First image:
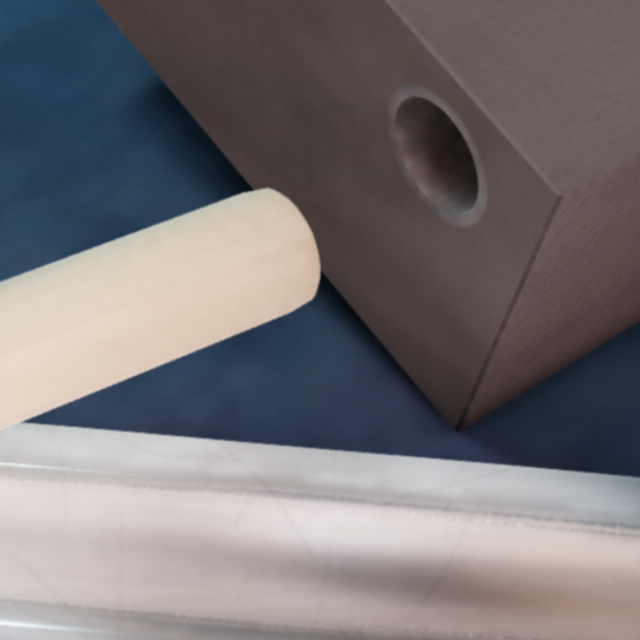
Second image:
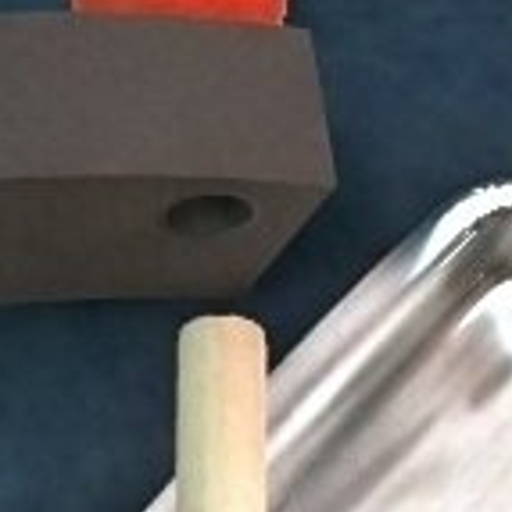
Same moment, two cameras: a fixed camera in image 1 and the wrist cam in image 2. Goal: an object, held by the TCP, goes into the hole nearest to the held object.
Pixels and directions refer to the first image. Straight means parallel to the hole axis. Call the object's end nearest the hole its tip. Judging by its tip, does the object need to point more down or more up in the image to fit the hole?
up
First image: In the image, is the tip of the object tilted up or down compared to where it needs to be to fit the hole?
down
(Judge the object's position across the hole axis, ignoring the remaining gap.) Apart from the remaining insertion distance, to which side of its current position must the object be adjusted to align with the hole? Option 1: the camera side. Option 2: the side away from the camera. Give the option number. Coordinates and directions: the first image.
1
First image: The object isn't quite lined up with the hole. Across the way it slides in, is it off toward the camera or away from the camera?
away
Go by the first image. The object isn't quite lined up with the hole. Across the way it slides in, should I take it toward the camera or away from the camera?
toward
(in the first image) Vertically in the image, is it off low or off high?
Low
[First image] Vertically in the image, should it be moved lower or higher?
Higher
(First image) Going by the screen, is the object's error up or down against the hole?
The error is down on the screen.
